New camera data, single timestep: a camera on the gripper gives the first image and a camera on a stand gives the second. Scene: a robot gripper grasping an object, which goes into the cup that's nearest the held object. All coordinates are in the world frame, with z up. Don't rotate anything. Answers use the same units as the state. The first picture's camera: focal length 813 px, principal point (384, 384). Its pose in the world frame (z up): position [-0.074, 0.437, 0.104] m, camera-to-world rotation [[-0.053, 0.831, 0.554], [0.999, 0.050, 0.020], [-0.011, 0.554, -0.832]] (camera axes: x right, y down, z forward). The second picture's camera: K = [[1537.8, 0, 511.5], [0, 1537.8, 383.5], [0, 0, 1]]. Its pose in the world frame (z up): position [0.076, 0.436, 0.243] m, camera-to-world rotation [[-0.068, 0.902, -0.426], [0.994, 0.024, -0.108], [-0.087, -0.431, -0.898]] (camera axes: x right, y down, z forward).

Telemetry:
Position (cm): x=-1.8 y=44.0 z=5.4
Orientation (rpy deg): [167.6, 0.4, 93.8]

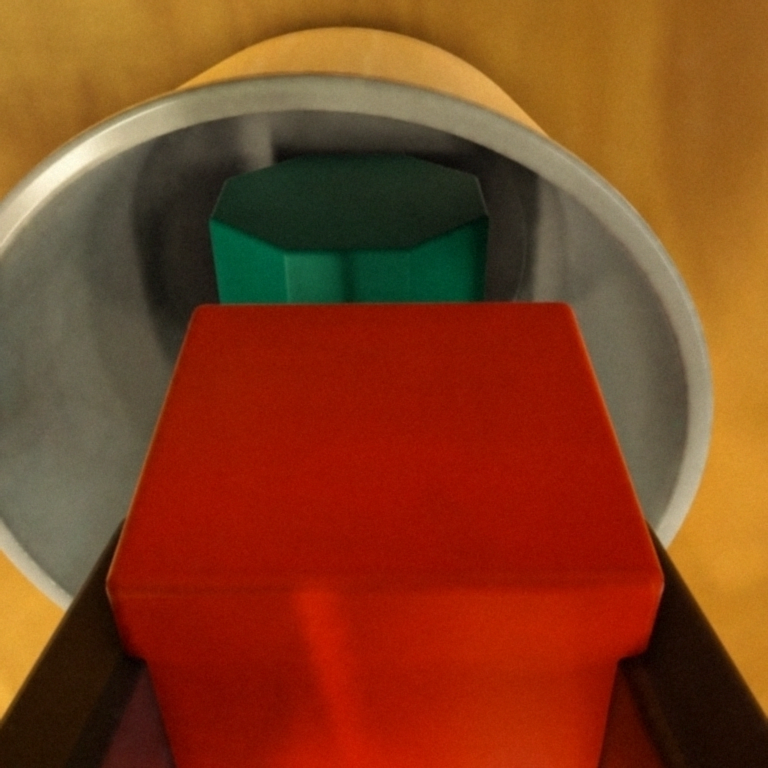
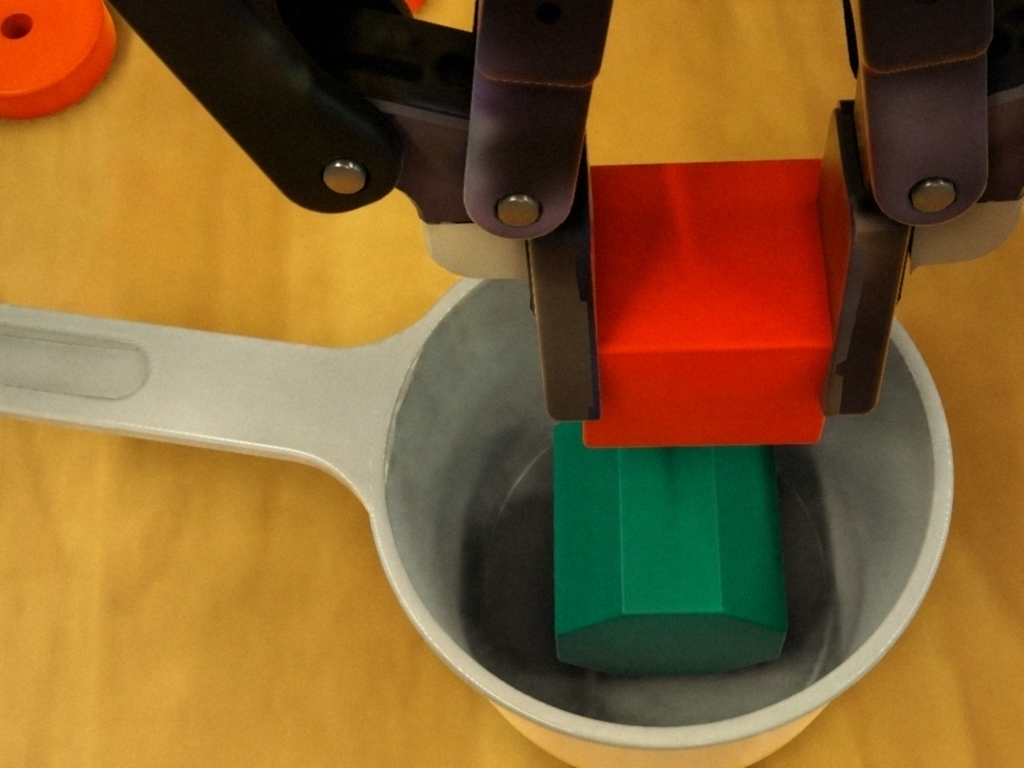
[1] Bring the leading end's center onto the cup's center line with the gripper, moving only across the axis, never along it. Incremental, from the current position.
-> x=1.2 y=-0.6 z=0.0

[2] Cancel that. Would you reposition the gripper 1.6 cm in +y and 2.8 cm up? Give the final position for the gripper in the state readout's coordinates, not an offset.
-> x=-1.8 y=45.6 z=8.2

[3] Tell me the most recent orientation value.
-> [167.6, 0.4, 93.8]
